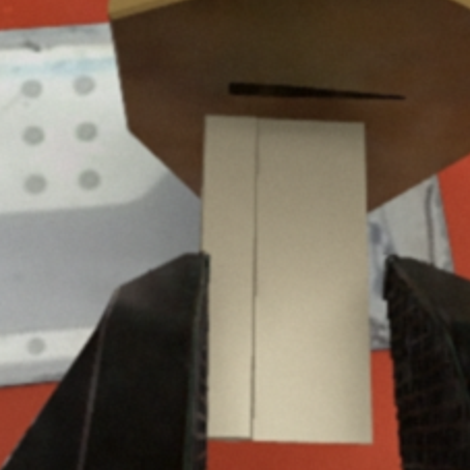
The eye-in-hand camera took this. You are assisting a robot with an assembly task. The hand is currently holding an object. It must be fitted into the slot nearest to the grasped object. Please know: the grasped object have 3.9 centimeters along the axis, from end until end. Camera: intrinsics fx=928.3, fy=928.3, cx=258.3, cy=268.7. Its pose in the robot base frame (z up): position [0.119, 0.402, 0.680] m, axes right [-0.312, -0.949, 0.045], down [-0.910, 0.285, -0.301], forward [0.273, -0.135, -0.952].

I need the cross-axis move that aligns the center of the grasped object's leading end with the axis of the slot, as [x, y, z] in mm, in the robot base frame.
[-1.2, -3.4, 3.5]

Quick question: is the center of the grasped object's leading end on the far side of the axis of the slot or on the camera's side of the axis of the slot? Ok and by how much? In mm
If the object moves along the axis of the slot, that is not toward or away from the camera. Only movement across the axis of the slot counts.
far side, 3.2 mm

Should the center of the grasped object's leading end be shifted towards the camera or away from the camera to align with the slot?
towards

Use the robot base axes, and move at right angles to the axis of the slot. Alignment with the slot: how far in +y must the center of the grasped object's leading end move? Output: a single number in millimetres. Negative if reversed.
-3.4

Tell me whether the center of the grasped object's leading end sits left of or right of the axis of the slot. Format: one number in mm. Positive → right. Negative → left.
-3.9

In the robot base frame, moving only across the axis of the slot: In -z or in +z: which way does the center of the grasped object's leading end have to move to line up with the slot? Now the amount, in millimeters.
+z, 3.5 mm

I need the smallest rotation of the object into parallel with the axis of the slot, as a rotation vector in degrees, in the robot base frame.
[-1, -2, -1]

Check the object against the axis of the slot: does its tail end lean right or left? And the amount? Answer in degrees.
right, 1°

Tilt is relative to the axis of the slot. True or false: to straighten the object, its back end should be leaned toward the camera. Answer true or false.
false

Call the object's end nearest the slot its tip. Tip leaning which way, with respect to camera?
Away from the camera.

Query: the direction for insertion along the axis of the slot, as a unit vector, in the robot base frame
[0.94, -0.34, 0.00]
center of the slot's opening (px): (317, 93)
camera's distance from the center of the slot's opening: 11.3 cm
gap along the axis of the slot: 1.9 mm
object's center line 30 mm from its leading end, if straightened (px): (279, 362)
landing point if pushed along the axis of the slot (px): (285, 105)
